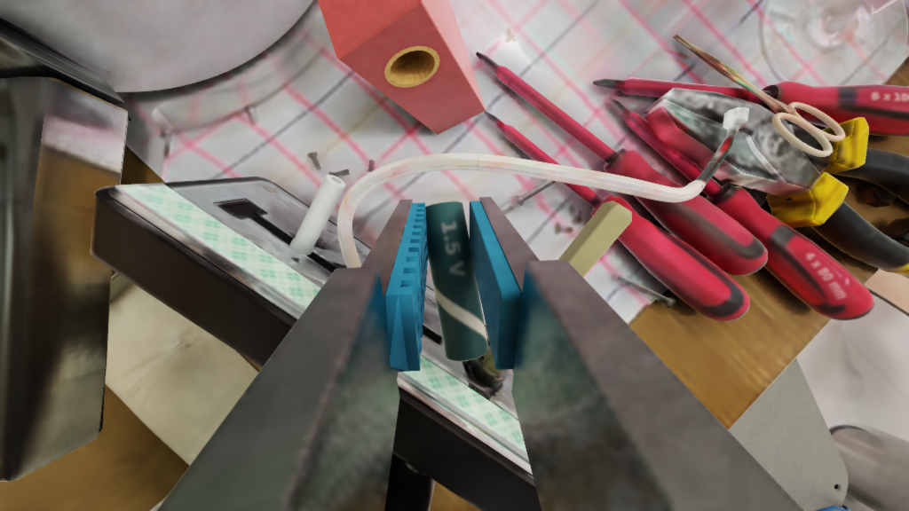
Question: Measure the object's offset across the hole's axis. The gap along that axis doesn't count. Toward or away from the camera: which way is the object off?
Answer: Toward the camera
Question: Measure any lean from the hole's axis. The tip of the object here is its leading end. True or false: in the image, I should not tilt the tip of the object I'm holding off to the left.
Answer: False
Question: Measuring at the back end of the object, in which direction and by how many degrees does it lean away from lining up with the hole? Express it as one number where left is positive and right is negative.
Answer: +8°
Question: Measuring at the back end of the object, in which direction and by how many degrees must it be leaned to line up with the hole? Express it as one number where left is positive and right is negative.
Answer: -8°
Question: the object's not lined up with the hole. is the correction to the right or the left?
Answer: to the right
